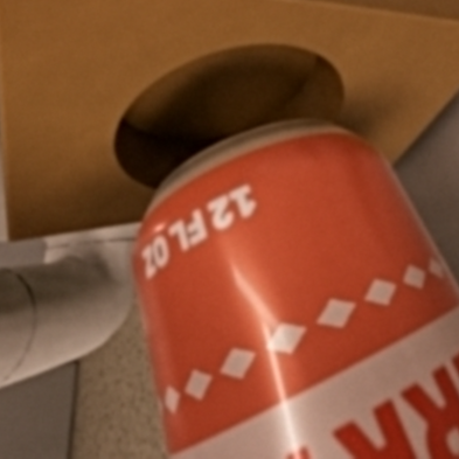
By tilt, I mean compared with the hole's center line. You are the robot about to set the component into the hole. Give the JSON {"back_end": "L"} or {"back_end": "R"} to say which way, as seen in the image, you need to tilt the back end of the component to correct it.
{"back_end": "L"}

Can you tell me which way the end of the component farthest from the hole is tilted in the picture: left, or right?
Right

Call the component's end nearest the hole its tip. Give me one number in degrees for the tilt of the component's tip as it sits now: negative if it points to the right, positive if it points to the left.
+2°

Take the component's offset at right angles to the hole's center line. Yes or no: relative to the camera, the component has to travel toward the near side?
No

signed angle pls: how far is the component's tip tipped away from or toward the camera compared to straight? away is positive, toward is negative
-6°
